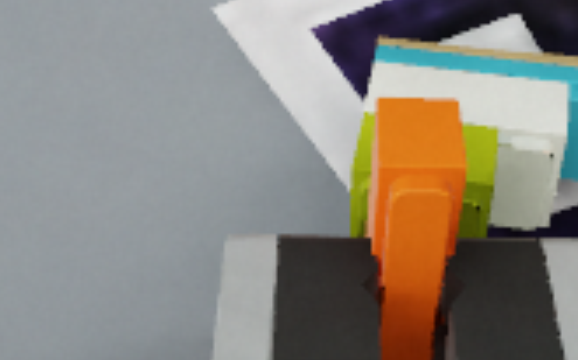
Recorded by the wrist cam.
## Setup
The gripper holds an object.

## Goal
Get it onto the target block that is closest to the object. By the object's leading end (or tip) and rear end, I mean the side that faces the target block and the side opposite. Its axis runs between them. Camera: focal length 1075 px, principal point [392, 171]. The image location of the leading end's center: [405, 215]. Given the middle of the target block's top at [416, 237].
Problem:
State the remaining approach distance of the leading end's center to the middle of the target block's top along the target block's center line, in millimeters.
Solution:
5.4 mm
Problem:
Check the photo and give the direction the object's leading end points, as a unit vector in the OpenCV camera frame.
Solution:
[-0.04, -0.68, 0.73]
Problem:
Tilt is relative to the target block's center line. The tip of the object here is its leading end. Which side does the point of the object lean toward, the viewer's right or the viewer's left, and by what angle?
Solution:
The viewer's left, 9°
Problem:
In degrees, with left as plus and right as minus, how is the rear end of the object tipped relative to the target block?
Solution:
-9°
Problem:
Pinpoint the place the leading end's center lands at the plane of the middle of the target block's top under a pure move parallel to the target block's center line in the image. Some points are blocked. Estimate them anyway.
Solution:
[411, 180]
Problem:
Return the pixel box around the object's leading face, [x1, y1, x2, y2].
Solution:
[360, 95, 459, 314]
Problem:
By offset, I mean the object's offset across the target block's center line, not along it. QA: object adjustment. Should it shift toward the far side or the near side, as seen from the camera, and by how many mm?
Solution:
Far side, 8.8 mm
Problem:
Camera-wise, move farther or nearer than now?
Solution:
Farther
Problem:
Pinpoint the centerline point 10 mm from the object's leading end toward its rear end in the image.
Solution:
[409, 289]
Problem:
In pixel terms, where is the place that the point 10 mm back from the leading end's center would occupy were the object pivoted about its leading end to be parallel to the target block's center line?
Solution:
[392, 289]
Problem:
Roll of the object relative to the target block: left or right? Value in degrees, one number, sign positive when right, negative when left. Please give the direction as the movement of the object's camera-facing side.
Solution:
1
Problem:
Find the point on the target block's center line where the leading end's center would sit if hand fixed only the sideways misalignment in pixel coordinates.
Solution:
[410, 273]
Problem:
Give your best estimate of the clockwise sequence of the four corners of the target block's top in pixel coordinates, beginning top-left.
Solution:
[357, 186], [483, 201], [471, 284], [354, 269]
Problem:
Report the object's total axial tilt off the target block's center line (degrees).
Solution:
9°
